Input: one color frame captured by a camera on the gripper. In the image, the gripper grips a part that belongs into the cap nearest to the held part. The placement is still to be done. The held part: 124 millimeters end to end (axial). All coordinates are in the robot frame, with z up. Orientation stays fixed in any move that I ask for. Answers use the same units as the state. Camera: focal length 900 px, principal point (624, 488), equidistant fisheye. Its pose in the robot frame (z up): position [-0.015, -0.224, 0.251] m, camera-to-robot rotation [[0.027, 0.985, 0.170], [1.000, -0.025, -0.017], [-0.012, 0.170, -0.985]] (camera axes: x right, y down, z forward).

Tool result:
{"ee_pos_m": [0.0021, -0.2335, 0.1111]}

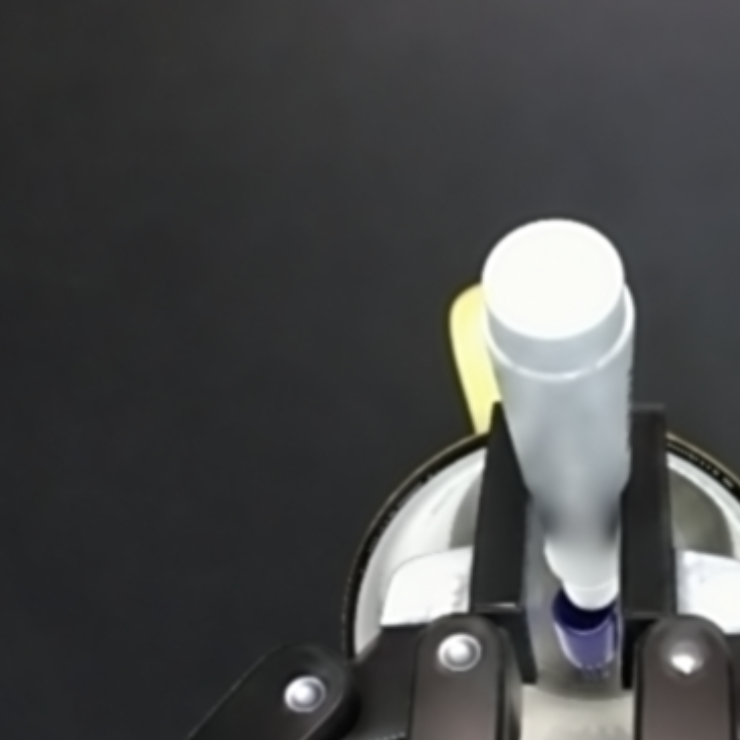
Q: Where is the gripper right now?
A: [0.0021, -0.2335, 0.1111]
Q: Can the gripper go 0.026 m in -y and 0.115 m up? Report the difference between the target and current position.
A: [0.0000, -0.0260, 0.1150]
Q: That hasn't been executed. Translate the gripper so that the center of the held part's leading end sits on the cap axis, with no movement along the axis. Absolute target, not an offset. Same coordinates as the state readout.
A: [-0.0025, -0.2372, 0.1073]
